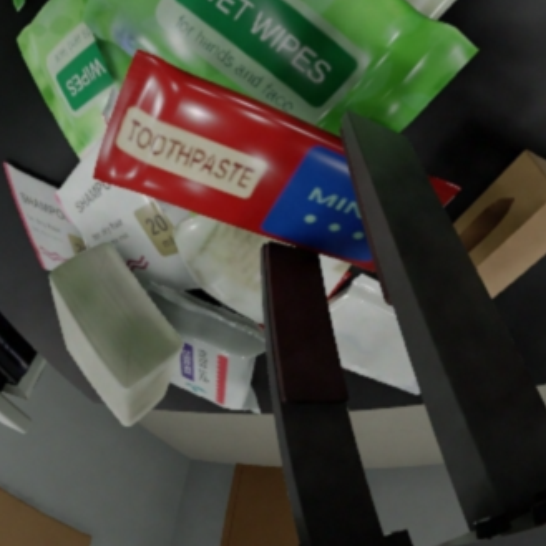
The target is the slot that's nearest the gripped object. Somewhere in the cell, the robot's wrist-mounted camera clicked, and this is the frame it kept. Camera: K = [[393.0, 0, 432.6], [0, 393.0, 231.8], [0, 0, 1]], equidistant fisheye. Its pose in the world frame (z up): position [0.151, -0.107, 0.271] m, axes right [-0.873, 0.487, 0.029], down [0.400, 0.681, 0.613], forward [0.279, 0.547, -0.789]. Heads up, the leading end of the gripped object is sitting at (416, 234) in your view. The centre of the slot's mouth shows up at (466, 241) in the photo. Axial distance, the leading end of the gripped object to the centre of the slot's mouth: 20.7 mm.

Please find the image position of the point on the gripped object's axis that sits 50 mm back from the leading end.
(281, 186)
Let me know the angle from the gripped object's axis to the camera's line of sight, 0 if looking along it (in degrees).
56°
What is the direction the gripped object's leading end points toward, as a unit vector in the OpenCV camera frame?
[0.76, 0.28, 0.59]
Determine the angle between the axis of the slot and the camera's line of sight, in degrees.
38°
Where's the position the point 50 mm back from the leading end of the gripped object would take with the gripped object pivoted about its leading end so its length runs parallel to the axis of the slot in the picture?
(284, 215)
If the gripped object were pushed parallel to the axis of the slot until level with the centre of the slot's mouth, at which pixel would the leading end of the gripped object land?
(455, 239)
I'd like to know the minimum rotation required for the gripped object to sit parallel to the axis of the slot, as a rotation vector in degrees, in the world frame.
[-12, -5, 0]
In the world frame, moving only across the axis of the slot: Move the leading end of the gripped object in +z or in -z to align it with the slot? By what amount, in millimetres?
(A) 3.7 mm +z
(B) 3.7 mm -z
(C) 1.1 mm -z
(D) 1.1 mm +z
A
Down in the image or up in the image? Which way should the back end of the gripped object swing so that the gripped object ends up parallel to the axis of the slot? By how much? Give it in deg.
down, 10°
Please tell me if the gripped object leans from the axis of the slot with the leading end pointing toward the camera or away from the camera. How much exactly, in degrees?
toward, 9°
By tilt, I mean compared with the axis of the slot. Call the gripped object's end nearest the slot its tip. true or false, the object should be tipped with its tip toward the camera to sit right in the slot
false
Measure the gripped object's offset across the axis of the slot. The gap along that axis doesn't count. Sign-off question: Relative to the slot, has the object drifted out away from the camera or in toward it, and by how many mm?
Out away from the camera, 5.6 mm
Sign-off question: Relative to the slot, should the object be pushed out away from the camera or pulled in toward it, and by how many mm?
In toward the camera, 5.6 mm
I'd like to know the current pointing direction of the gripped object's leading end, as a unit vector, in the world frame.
[-0.38, 0.88, -0.28]
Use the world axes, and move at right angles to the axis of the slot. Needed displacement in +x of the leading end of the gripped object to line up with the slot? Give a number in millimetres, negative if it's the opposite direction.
-4.2
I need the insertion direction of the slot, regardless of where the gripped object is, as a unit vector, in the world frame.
[-0.35, 0.80, -0.49]
